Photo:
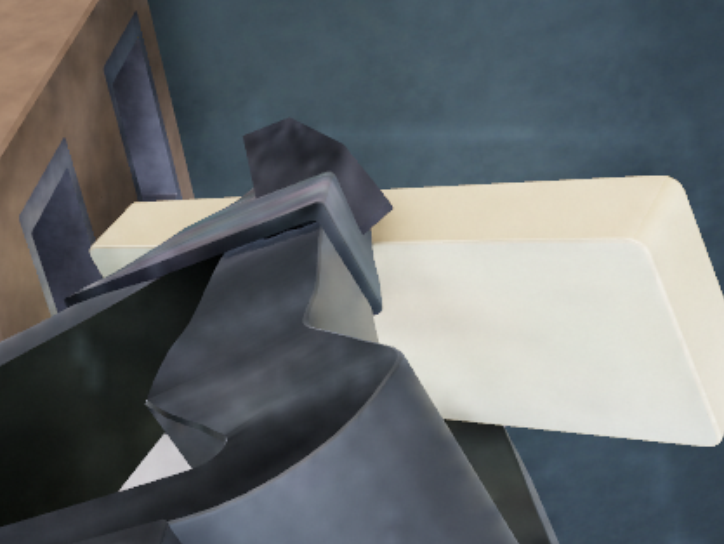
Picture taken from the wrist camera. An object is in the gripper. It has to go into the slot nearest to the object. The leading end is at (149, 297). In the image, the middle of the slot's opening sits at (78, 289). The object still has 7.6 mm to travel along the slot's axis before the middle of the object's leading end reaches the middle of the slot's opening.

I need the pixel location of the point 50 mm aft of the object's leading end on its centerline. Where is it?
(467, 307)
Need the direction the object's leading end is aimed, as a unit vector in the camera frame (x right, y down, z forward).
[-0.70, 0.05, 0.72]
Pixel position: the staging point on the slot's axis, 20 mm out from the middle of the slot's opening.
(223, 289)
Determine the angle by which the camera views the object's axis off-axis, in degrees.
43 deg
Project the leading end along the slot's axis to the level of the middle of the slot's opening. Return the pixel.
(98, 297)
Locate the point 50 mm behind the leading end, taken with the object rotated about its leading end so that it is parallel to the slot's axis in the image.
(531, 299)
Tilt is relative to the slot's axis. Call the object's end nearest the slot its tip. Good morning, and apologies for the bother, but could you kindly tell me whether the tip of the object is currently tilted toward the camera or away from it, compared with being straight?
Away
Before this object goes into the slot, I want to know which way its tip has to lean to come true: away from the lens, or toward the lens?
Toward the lens
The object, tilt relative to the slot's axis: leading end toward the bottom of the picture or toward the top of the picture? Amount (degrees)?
up, 1 deg
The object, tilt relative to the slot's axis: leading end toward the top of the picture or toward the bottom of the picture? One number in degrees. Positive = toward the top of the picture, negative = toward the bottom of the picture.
+1
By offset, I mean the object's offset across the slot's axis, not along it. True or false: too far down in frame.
True
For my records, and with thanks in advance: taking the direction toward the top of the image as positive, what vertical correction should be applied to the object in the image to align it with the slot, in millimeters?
+1.1 mm
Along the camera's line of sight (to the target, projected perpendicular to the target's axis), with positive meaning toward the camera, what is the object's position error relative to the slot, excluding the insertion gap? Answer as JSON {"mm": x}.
{"mm": -7.1}
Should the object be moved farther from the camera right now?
No
